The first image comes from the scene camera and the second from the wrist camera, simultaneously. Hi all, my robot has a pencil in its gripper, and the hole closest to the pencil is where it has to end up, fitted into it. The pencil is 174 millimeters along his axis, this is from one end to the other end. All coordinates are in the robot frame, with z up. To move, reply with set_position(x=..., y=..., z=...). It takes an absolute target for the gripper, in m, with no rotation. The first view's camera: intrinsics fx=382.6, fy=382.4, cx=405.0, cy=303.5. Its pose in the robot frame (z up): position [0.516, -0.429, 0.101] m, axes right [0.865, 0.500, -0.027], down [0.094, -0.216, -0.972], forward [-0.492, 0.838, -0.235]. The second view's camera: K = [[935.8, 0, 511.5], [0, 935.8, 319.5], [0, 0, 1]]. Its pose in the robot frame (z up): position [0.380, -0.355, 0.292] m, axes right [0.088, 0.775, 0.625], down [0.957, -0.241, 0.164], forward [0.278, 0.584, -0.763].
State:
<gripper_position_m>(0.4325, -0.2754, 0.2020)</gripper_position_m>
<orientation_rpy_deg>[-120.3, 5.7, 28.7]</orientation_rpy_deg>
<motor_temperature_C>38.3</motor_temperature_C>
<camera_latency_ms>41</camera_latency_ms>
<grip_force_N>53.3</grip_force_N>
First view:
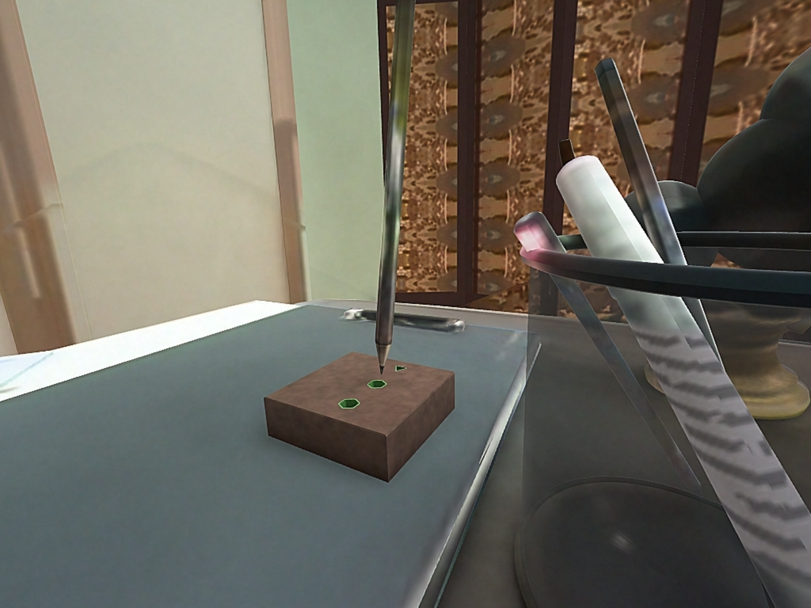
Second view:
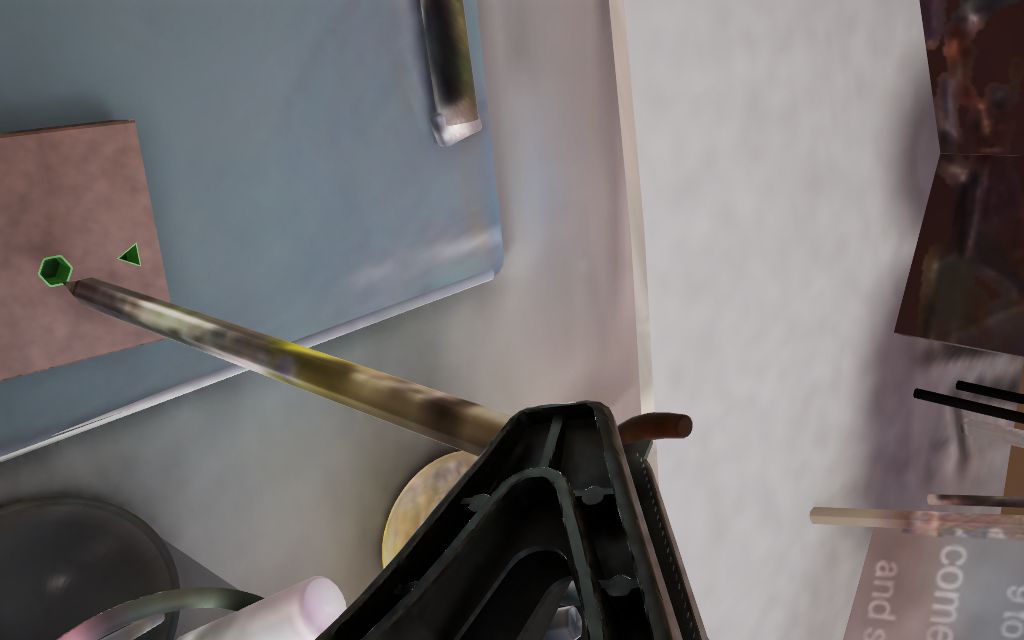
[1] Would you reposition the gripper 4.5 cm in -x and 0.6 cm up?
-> set_position(x=0.3875, y=-0.2754, z=0.2080)
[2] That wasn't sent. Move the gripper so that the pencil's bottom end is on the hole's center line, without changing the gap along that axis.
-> set_position(x=0.4300, y=-0.2756, z=0.2020)
